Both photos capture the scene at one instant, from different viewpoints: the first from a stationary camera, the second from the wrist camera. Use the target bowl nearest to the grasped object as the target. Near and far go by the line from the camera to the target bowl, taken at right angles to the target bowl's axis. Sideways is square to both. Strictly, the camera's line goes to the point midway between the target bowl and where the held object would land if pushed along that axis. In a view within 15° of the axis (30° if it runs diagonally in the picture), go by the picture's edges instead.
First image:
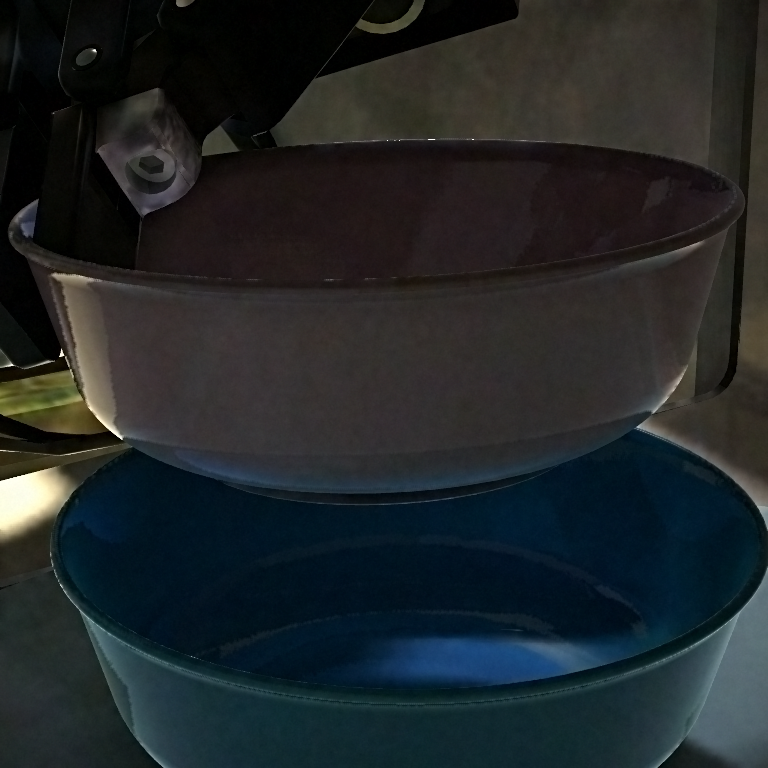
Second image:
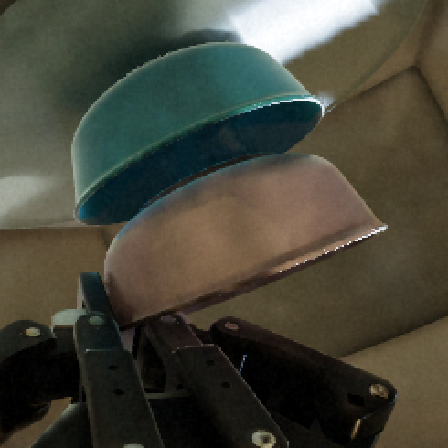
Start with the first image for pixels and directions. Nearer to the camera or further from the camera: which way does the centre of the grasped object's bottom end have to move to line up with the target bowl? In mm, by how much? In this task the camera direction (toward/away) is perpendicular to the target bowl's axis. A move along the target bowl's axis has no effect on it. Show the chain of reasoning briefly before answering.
The first image: leading end at (385, 439), target bowl at (408, 519)
The second image: leading end at (210, 192), target bowl at (203, 171)
Let g be the gap along the axis, d the offset away from the first image's camera, and s the offset to the right in the first image
s ≈ -3.7 mm
In the first image it looks 13.1 mm out along the axis: 0.91 g + 0.41 d = 13.1
In the second image it looks 8.8 mm out along the axis: 0.98 g - 0.2 d + 0.07 s = 8.8
Solving: g = 10.8 mm, d = 7.9 mm
Answer: 7.9 mm nearer

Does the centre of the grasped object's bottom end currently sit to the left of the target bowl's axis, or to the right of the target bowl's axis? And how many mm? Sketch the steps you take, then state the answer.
Leading end at (385, 439), target bowl at (408, 519)
Gap along the axis ≈ 10.9 mm
Pushed straight in, it lands at (385, 500)
Its miss has a component of 22.4 px to the left
Scale that way ≈ 6.04 px/mm
Offset = 22.4 / 6.04 = 3.7 mm
Answer: 3.7 mm left

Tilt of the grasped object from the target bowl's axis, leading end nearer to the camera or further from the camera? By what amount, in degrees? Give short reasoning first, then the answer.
If it were straight, the grasped object would be seen about 68° from end-on
It's seen about 72° from end-on
Its tail end leans 72 - 68 = 4° further from the camera, so its leading end points nearer to the camera
Answer: 4° nearer
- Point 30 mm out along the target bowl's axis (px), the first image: (409, 346)
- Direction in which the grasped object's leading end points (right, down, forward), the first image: [0.04, 0.96, 0.28]
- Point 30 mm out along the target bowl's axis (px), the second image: (231, 237)
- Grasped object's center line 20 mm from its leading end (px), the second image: (229, 239)
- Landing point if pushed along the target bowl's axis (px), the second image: (199, 167)

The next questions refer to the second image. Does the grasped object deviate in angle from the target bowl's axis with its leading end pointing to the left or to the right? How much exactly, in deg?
1° right

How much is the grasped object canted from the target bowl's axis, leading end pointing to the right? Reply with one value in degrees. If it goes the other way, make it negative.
1
